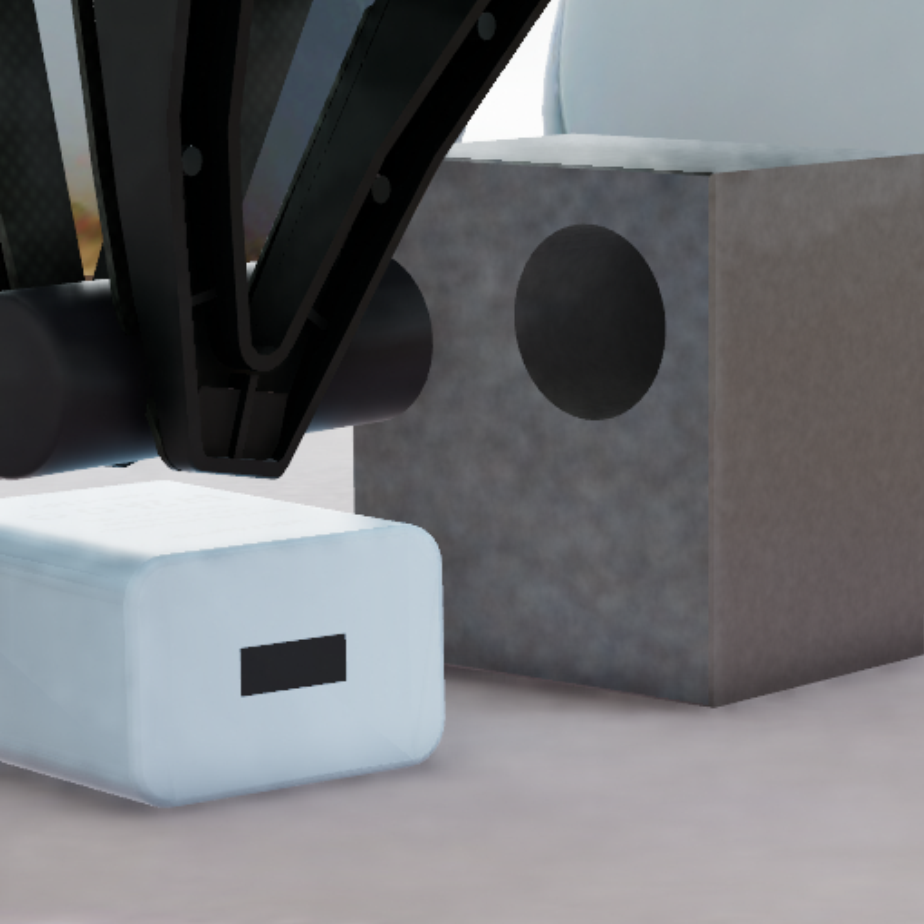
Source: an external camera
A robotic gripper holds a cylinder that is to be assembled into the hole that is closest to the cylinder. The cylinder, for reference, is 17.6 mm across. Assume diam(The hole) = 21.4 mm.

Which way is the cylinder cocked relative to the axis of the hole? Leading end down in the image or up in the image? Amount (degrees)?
0 degrees
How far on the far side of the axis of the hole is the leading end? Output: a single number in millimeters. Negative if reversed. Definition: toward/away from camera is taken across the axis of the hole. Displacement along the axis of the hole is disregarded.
-0.6
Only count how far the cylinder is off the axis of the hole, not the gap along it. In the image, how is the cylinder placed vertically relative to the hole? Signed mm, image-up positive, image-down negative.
+1.6 mm
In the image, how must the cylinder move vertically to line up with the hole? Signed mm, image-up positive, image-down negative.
-1.6 mm
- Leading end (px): [373, 335]
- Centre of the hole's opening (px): [588, 322]
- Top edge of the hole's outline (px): [575, 224]
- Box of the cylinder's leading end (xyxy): [311, 249, 437, 420]
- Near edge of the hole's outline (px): [664, 312]
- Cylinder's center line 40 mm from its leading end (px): [83, 375]
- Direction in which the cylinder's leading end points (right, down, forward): [0.63, -0.11, 0.77]
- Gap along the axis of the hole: 34.7 mm
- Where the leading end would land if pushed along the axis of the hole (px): [591, 306]
